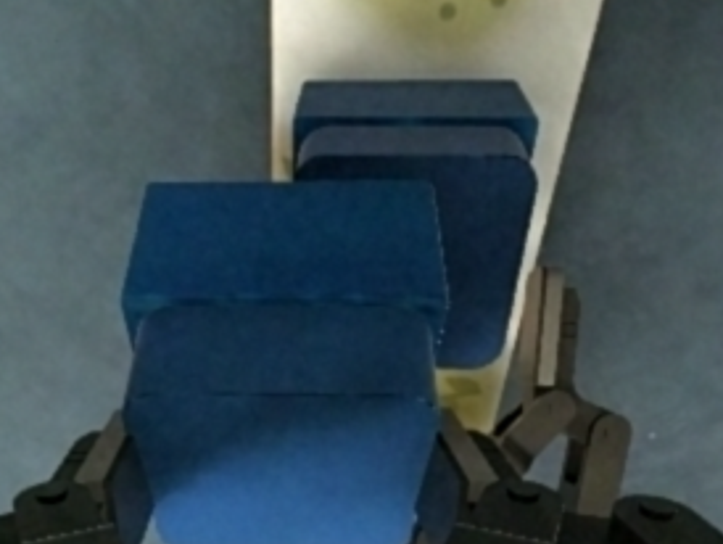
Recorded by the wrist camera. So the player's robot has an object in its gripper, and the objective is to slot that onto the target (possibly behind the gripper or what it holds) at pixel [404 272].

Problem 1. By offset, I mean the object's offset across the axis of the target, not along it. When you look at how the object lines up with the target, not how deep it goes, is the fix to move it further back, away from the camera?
No
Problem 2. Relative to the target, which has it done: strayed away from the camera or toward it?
away
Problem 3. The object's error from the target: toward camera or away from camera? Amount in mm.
Away from camera, 2.1 mm.
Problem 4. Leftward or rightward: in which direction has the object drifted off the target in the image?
Leftward
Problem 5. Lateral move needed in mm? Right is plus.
29.4 mm
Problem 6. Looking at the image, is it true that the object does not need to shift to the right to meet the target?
No
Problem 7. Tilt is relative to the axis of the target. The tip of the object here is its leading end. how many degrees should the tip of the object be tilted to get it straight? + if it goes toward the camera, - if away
-14.2°
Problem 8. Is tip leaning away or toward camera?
toward
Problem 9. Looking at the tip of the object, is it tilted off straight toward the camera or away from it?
Toward
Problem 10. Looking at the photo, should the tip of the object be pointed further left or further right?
It should be pointed further right.
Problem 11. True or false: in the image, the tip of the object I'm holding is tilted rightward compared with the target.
False
